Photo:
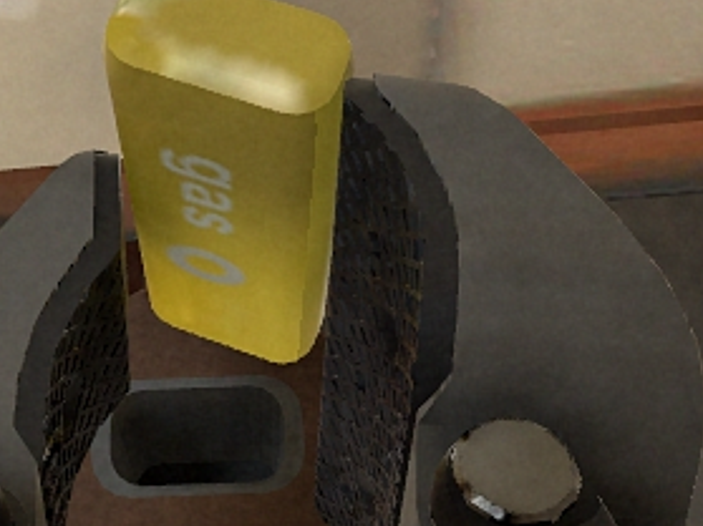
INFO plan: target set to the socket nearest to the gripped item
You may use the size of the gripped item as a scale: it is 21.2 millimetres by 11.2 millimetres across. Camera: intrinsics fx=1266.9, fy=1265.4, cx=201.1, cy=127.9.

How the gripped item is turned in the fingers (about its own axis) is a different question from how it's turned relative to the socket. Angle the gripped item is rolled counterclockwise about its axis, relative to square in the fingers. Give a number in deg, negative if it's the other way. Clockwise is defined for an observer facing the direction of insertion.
-20

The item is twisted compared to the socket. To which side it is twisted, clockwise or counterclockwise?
Clockwise

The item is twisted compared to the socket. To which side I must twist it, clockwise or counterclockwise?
Counterclockwise

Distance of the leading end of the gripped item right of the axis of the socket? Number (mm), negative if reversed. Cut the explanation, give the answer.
6.6

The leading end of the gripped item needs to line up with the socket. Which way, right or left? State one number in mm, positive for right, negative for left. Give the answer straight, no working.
-6.6

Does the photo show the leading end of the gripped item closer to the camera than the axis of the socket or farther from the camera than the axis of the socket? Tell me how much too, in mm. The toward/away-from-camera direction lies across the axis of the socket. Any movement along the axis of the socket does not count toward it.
11.2 mm farther
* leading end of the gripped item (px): (237, 310)
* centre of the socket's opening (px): (197, 435)
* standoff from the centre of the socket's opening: 13.6 mm
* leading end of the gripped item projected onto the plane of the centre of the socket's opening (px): (238, 347)
